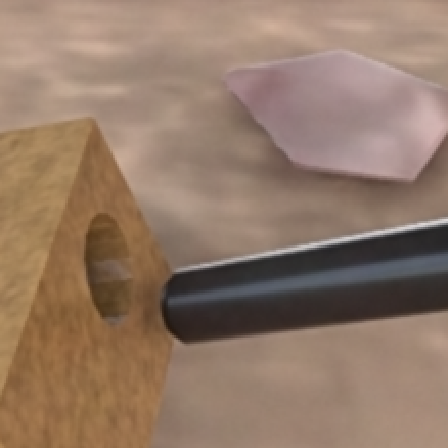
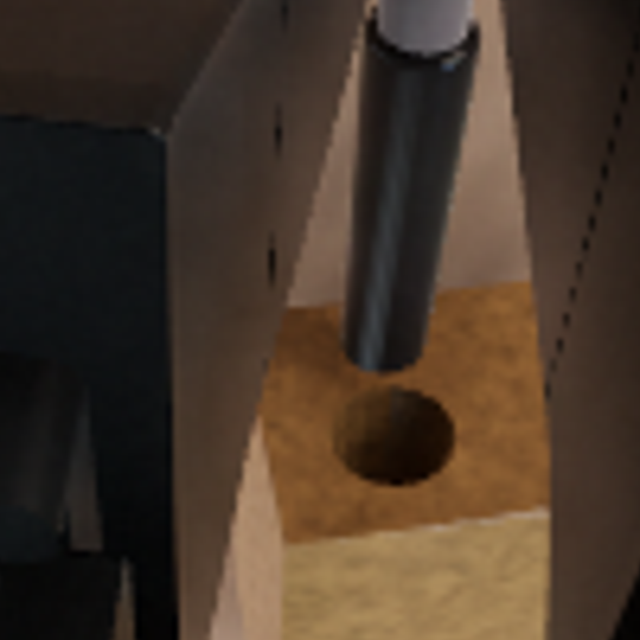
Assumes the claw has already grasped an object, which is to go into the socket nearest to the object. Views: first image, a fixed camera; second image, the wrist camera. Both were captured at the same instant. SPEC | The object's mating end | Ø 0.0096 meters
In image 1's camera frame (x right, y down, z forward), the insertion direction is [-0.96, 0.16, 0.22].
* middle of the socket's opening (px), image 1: [109, 268]
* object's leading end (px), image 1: [171, 309]
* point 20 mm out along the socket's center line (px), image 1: [287, 241]
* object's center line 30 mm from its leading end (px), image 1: [437, 266]
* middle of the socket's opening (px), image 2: [393, 435]
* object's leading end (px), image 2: [381, 349]
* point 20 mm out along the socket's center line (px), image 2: [408, 303]
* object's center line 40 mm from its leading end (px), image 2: [419, 53]
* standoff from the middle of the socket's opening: 4 mm
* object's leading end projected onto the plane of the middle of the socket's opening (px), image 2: [378, 377]
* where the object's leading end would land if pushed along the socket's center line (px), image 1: [134, 314]

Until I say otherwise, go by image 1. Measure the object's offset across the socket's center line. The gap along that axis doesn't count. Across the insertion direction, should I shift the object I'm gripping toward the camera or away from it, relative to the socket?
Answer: I should shift it toward the camera.

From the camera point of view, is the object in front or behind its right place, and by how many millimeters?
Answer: Behind, 5 mm

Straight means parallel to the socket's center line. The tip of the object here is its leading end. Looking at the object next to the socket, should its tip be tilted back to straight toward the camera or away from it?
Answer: Its tip should be tilted back toward the camera.

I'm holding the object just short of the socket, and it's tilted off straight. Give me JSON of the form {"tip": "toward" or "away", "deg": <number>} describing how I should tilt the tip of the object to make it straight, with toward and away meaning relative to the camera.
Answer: {"tip": "toward", "deg": 1.5}

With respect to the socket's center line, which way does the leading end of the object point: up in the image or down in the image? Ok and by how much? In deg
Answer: down, 0.9 deg
